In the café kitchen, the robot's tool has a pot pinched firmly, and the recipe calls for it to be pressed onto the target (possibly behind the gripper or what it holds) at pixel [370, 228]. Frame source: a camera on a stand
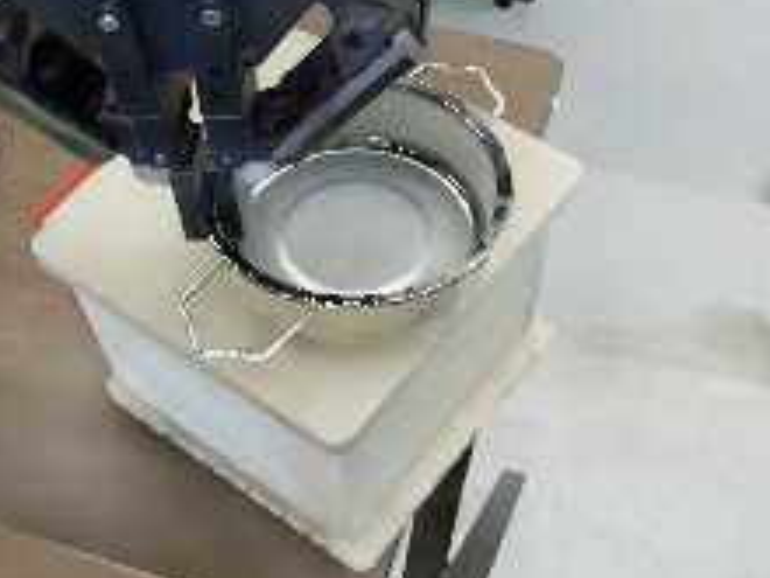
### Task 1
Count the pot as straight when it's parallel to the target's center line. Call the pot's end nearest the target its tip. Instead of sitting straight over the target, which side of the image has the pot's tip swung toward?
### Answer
Left

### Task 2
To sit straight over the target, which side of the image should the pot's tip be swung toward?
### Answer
Right

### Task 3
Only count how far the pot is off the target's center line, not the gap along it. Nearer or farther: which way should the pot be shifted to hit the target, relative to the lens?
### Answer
Farther
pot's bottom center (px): (355, 236)
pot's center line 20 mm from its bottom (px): (354, 199)
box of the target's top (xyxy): [126, 66, 593, 454]
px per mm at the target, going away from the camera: 2.2
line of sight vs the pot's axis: 38°
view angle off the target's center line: 40°
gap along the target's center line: 3.1 mm
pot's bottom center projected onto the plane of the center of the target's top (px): (355, 242)
